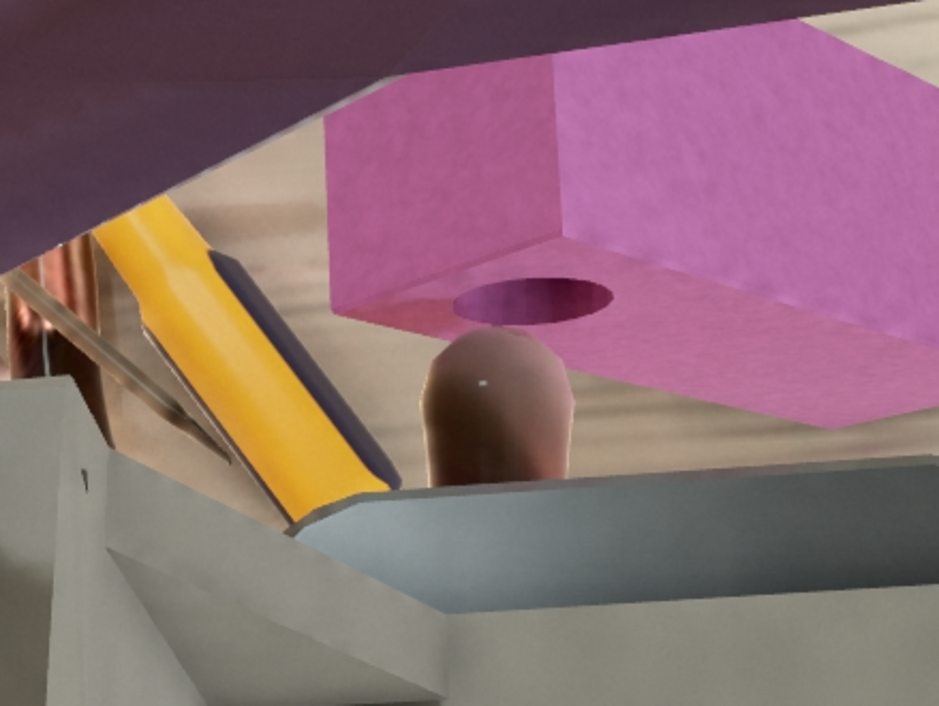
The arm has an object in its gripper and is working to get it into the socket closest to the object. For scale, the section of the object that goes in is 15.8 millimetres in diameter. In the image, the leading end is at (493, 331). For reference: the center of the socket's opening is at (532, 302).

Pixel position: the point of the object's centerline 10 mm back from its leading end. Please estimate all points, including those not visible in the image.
(499, 421)
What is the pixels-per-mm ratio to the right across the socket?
9.6
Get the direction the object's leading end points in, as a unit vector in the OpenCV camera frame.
[-0.04, -0.95, 0.30]
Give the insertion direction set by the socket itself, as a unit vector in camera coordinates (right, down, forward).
[-0.04, -0.98, 0.18]
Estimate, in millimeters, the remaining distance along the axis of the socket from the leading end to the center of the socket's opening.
3 mm
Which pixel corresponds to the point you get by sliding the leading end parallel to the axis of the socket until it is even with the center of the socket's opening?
(492, 305)
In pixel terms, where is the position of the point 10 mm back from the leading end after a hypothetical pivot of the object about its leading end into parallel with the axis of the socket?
(498, 424)
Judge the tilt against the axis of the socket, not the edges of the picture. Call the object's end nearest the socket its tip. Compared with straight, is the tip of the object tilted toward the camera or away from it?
The tip is tilted 7° away from the camera.
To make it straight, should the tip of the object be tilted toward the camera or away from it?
The tip should be tilted 7° toward the camera.
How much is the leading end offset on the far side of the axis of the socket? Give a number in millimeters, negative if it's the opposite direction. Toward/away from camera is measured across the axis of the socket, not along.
0
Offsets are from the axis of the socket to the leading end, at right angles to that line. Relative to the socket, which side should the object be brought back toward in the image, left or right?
Right
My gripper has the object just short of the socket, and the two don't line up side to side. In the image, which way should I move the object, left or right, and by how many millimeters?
Right, 4 mm
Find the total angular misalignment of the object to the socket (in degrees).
7°
